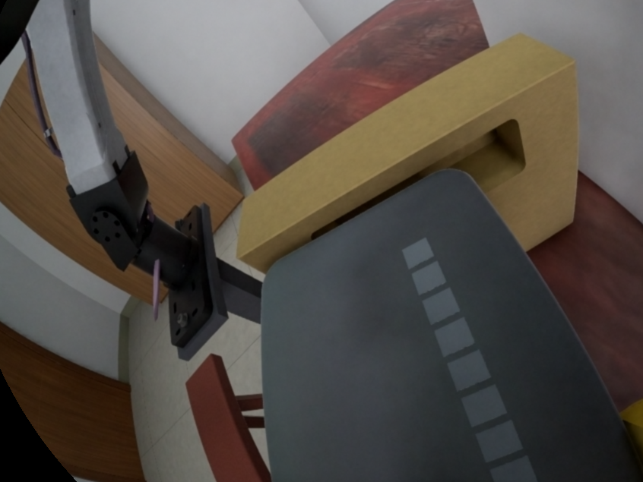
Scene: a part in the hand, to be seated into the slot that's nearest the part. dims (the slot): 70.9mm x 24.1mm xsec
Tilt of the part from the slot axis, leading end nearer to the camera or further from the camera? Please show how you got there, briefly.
If it were straight, the part would be seen about 53° from end-on
It's seen about 48° from end-on
Its back end leans 53 - 48 = 5° nearer to the camera, so its leading end points further from the camera
Answer: further
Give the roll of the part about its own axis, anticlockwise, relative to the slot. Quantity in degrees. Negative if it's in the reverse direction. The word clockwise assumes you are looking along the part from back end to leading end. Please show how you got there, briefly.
Across its leading end, its midline runs from (291, 277) to (456, 188)
Matched to the slot, that would run from (292, 278) to (455, 186)
So it's rolled about 1° clockwise
Answer: -1
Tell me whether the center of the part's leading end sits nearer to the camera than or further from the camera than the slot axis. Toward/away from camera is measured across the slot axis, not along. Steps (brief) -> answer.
Leading end at (367, 237), slot at (424, 201)
Gap along the axis ≈ 2.3 mm
Pushed straight in, it lands at (366, 232)
Its miss has a component of 9.0 px further from the camera
Scale that way ≈ 2.07 px/mm
Offset = 9.0 / 2.07 = 4.3 mm
Answer: further
